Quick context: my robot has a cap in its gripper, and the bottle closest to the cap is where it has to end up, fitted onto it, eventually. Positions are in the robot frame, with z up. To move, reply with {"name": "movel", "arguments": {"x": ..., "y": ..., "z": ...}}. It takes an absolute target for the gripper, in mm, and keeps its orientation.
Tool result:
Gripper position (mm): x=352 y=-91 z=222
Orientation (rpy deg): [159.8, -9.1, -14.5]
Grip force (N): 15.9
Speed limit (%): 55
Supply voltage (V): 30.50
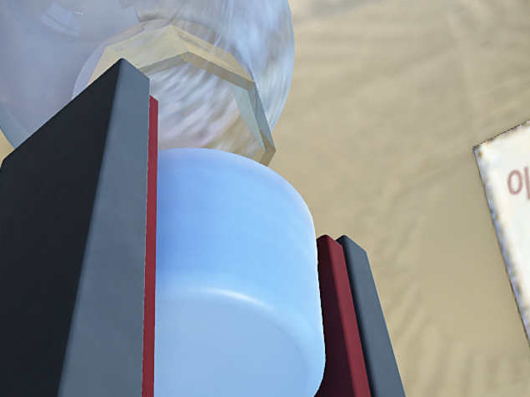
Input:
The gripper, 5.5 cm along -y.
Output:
{"name": "movel", "arguments": {"x": 352, "y": -146, "z": 222}}
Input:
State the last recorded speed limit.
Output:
55%
